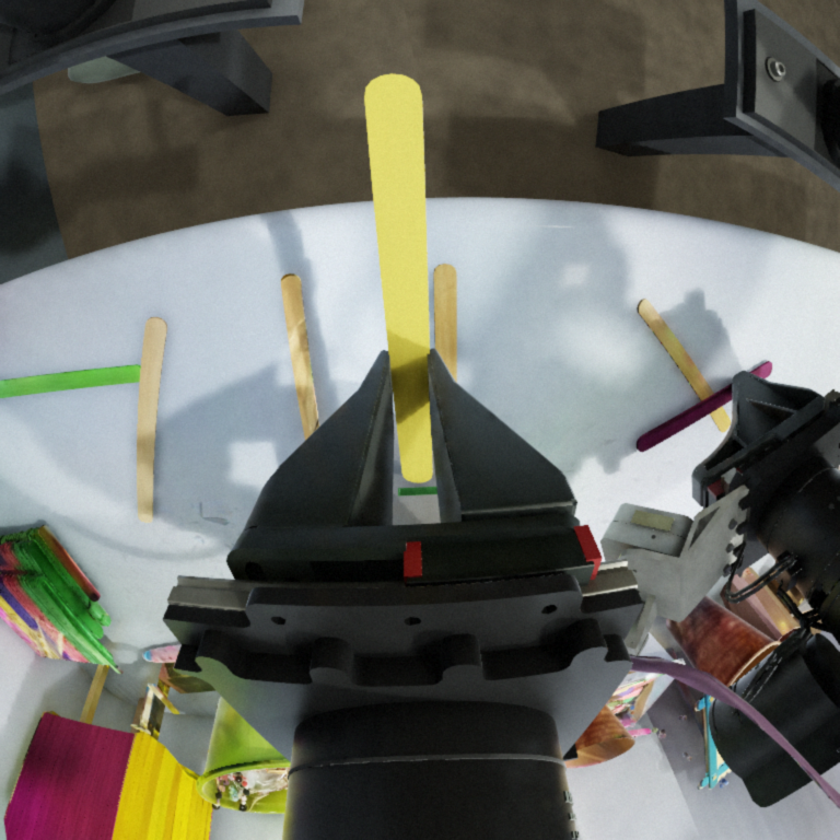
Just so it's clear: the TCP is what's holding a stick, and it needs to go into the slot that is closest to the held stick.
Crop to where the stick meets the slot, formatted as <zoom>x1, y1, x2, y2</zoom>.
<zoom>350, 390, 490, 530</zoom>
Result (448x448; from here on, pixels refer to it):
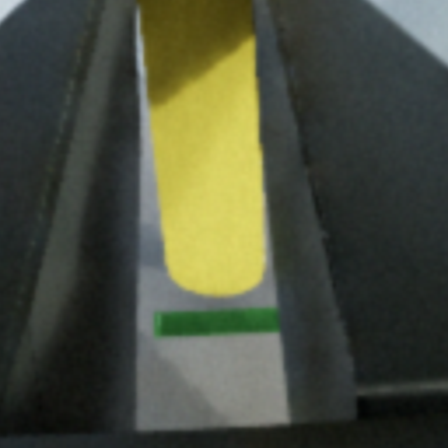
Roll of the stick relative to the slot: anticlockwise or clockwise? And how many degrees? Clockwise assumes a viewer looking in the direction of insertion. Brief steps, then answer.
Across its leading end, its midline runs from [184, 291] to [254, 290]
Matched to the slot, that would run from [184, 293] to [254, 288]
So it's rolled about 4° clockwise
Final answer: clockwise, 4°
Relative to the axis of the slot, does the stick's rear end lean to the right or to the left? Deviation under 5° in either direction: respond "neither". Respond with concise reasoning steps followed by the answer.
Leading end at [219, 290]
30 mm back along its center line: [205, 93]
If it were straight, that would be at [210, 73]
The difference has a component of 6.2 px to the left
At about 9.13 px/mm, that's 6.2 / 9.13 = 0.7 mm
Its rear end leans asin(0.7 / 30) = 1° that way, so its leading end points to the right
Final answer: neither
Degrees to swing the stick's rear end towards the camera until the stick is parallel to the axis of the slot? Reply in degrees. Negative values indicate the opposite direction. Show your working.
If it were straight, the stick would be seen about 53° from end-on
It's seen about 45° from end-on
Its rear end leans 53 - 45 = 8° nearer to the camera, so its leading end points further from the camera
Final answer: -8
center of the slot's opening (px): [220, 322]
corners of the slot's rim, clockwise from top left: [160, 313], [279, 308], [281, 330], [160, 336]
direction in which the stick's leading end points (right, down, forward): [0.05, 0.80, 0.60]
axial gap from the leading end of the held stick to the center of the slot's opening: 4.8 mm
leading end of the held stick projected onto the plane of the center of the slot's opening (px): [220, 321]
